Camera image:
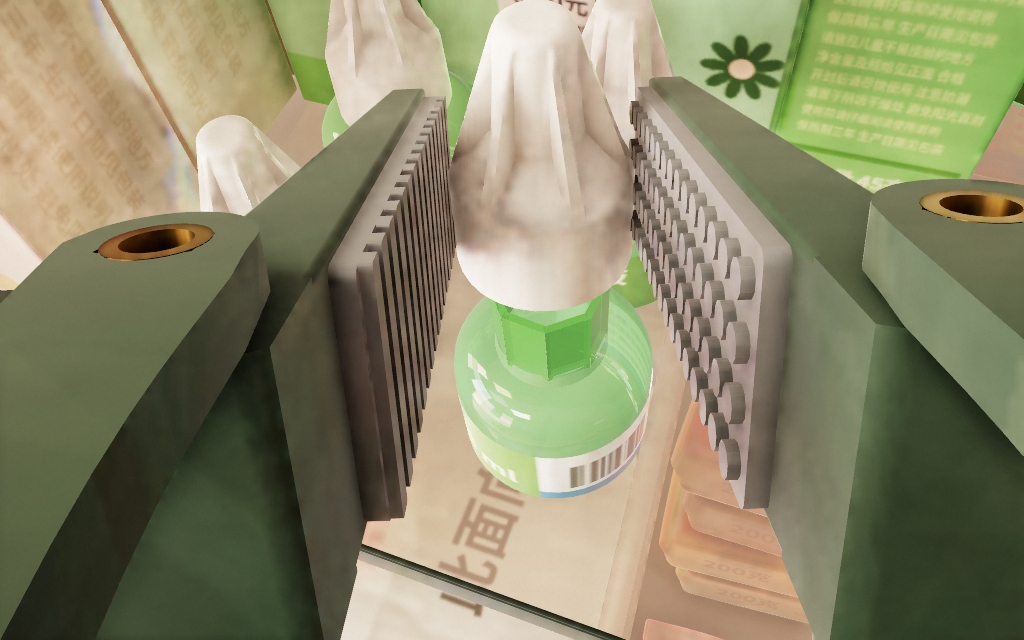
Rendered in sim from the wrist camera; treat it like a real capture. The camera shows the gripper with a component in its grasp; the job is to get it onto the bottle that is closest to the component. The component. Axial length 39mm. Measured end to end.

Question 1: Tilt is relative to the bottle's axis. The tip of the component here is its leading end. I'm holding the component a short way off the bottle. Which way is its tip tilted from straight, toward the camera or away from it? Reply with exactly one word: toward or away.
toward
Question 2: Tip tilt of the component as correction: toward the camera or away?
As correction, the tip should be tilted 5° away from the camera.
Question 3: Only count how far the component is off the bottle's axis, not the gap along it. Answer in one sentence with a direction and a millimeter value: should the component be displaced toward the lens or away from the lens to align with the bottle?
It should be displaced 5 mm away from the lens.
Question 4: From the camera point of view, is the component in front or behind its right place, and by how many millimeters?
In front, 5 mm
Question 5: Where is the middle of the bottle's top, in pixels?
(547, 281)
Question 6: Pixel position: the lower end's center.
(544, 244)
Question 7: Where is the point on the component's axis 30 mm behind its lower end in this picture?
(536, 82)
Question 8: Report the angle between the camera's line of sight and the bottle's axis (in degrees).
36°
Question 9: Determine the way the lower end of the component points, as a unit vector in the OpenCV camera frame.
[0.06, 0.61, 0.79]
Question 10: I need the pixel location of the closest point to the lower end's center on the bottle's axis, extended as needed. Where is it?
(544, 217)
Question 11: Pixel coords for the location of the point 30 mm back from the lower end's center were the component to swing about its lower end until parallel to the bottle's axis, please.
(534, 95)
